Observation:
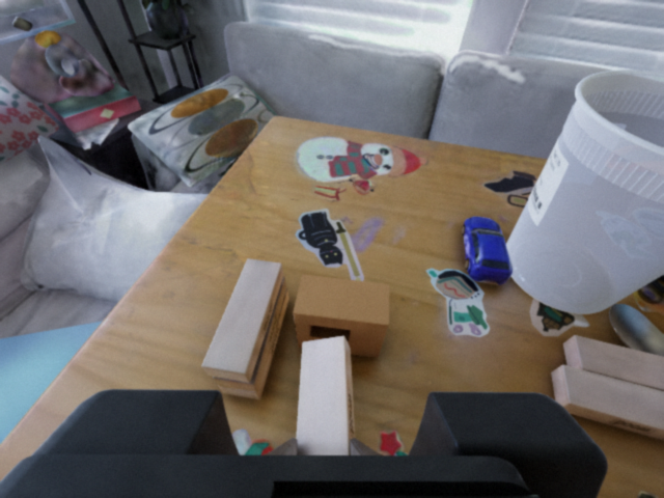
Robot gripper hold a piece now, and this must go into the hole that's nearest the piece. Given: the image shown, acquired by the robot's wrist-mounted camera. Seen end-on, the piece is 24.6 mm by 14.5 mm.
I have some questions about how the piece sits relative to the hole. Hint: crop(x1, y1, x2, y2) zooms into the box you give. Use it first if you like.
crop(190, 230, 450, 490)
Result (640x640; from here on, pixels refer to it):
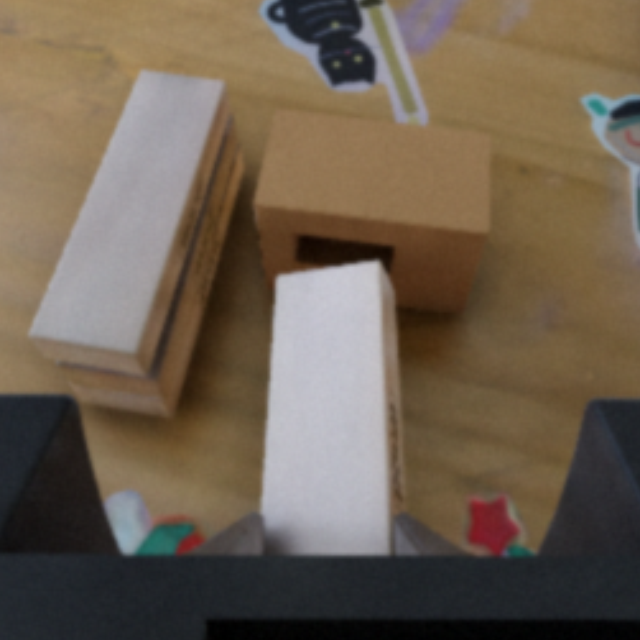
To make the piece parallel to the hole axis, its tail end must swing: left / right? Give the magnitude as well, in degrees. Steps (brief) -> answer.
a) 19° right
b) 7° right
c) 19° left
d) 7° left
Leading end at (336, 282)
50 mm back along its center line: (335, 527)
If it were straight, that would be at (299, 531)
The difference has a component of 33.9 px right
At about 5.33 px/mm, that's 33.9 / 5.33 = 6.4 mm
Its tail end leans asin(6.4 / 50) = 7° that way, so its leading end points left
=> d
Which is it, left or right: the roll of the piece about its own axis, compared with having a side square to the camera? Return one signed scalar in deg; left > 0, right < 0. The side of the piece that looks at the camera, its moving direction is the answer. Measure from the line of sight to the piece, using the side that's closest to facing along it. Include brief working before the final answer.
Across its leading end, its midline runs from (285, 289) to (388, 274)
Square to the camera, that would run from (283, 282) to (389, 282)
So it's rolled about 16° left
=> 16
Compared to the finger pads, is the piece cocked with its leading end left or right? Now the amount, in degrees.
0°
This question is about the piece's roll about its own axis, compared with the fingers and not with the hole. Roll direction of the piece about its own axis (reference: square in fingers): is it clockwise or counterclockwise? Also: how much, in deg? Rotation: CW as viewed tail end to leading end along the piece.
17° counterclockwise
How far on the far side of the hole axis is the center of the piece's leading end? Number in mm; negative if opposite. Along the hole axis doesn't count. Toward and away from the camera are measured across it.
-14.1
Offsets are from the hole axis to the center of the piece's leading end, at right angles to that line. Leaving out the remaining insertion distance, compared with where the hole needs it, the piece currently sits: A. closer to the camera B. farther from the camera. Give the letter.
A
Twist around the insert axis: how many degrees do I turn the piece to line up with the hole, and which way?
17°, clockwise
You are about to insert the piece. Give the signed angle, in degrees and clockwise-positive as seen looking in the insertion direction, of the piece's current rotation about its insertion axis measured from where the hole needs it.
-17°
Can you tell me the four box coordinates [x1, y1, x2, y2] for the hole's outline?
[292, 233, 395, 274]
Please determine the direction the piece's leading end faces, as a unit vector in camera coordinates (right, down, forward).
[-0.01, -0.69, 0.72]
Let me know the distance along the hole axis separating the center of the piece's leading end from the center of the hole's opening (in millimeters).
13.9
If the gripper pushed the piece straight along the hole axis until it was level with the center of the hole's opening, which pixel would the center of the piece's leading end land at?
(344, 227)
